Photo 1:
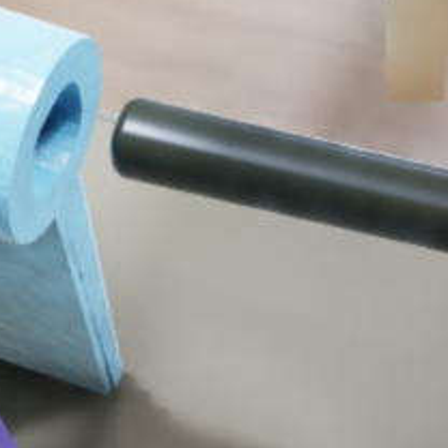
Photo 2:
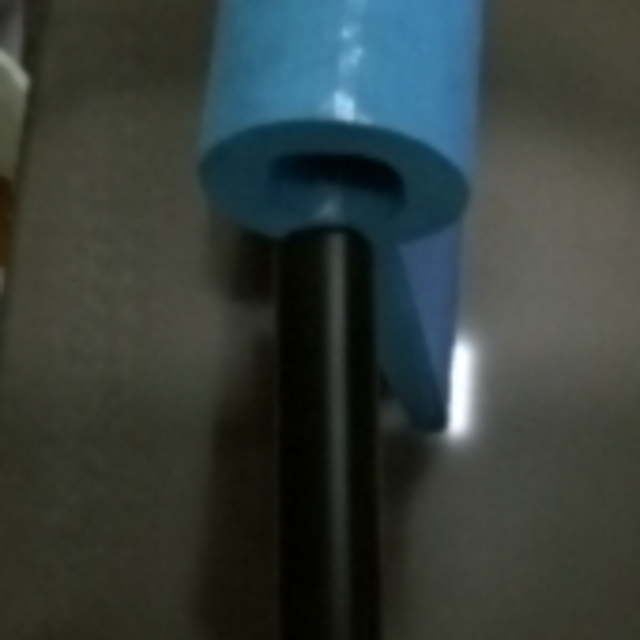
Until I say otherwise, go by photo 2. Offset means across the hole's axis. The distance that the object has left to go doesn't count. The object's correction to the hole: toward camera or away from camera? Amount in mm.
Away from camera, 4.5 mm.
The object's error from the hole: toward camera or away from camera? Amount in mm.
Toward camera, 4.5 mm.
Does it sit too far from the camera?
No.
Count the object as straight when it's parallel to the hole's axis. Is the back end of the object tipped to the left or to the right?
right
